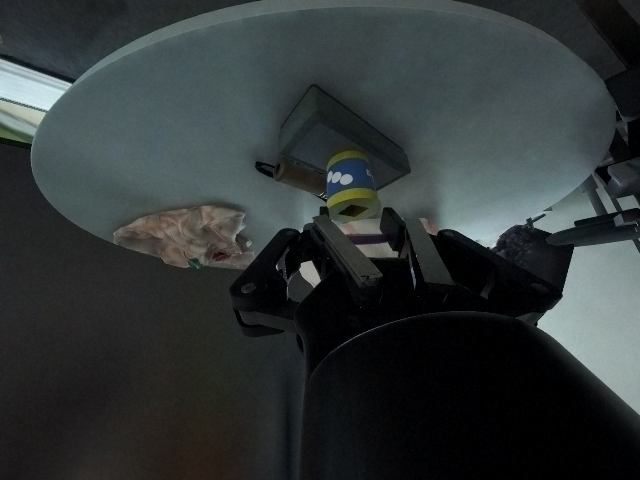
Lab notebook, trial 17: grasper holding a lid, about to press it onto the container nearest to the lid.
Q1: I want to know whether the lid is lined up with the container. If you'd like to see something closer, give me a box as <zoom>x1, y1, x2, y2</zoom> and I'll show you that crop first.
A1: <zoom>290, 180, 410, 300</zoom>
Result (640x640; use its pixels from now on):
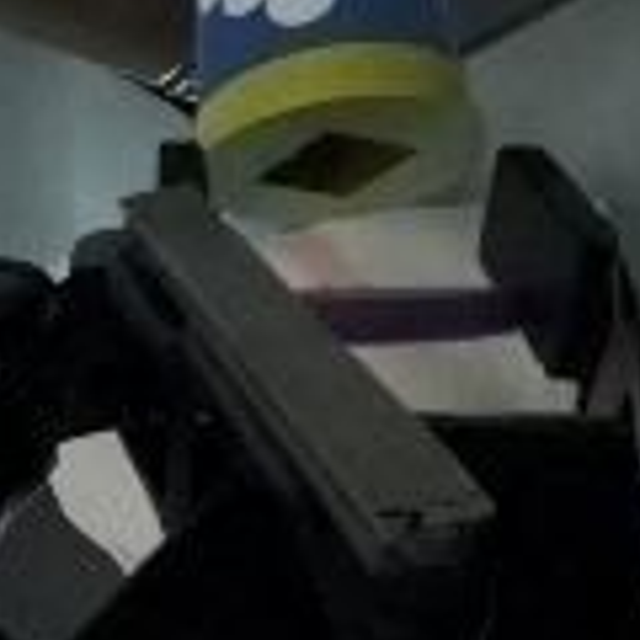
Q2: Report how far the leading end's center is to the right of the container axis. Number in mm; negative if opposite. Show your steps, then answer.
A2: Leading end at (353, 293), container at (336, 168)
Gap along the axis ≈ 22.0 mm
Pushed straight on, it lands at (337, 164)
Its miss has a component of 2.1 px right
Scale that way ≈ 6.27 px/mm
Offset = 2.1 / 6.27 = 0.3 mm
Final answer: +0.3
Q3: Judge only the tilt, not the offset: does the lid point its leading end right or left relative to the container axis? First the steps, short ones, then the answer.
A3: Leading end at (353, 293)
10 mm back along its center line: (355, 357)
If it were straight, that would be at (361, 355)
The difference has a component of 6.2 px left
At about 6.59 px/mm, that's 6.2 / 6.59 = 0.9 mm
Its back end leans asin(0.9 / 10) = 5° that way, so its leading end points right
Final answer: right
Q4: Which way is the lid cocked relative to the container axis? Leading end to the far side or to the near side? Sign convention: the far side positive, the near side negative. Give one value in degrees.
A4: -19
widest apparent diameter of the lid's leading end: 340 px
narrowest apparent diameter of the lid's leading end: 11 px
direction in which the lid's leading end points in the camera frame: [-0.04, -1.00, -0.05]
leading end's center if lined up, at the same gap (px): (351, 296)
